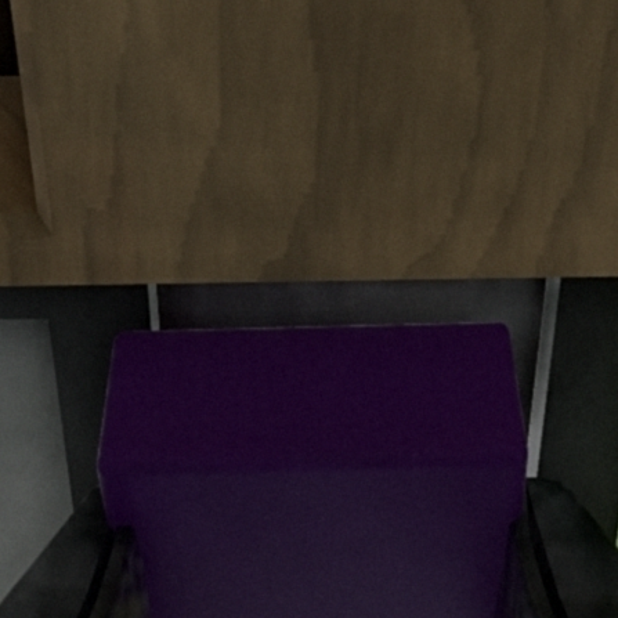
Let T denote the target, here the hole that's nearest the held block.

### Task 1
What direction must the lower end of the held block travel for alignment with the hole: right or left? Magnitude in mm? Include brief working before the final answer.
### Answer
Leading end at [315, 442], hole at [352, 416]
Gap along the axis ≈ 3.0 mm
Pushed straight in, it lands at [315, 412]
Its miss has a component of 37.2 px left
Scale that way ≈ 13.05 px/mm
Offset = 37.2 / 13.05 = 2.9 mm
Answer: 2.9 mm right
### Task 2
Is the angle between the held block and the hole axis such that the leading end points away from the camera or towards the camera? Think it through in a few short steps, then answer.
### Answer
If it were straight, the held block would be seen about 49° from end-on
It's seen about 54° from end-on
Its tail end leans 54 - 49 = 5° away from the camera, so its leading end points towards the camera
Answer: Towards
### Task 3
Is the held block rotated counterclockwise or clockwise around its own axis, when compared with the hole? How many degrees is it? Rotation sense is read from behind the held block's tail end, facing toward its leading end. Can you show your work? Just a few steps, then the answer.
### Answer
Across its leading end, its midline runs from [133, 447] to [497, 438]
Matched to the hole, that would run from [132, 445] to [497, 440]
So it's rolled about 1° counterclockwise
Answer: 1 deg counterclockwise
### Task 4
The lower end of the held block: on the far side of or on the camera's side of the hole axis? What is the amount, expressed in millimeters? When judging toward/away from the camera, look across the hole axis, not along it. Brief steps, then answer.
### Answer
Leading end at [315, 442], hole at [352, 416]
Gap along the axis ≈ 3.0 mm
Pushed straight in, it lands at [315, 412]
Its miss has a component of 5.5 px towards the camera
Scale that way ≈ 9.21 px/mm
Offset = 5.5 / 9.21 = 0.6 mm
Answer: 0.6 mm to the camera's side
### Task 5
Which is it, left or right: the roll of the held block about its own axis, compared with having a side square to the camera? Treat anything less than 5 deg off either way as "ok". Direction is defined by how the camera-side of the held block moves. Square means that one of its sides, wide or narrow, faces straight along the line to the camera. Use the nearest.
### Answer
ok
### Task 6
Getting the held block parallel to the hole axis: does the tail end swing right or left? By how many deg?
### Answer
1 deg right
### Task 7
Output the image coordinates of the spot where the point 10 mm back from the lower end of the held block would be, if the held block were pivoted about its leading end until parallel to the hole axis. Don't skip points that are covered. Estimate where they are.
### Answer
[318, 558]
